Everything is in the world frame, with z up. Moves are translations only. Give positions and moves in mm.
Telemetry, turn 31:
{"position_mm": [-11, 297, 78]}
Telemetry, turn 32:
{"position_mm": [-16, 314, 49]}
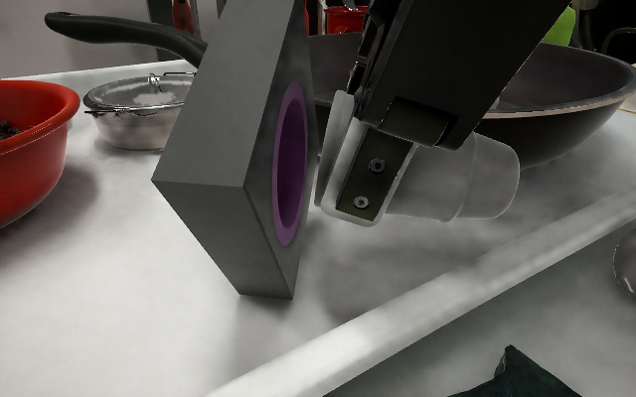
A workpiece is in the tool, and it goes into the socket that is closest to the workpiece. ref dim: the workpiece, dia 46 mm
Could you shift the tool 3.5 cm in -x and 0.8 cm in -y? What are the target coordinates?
[-51, 306, 49]
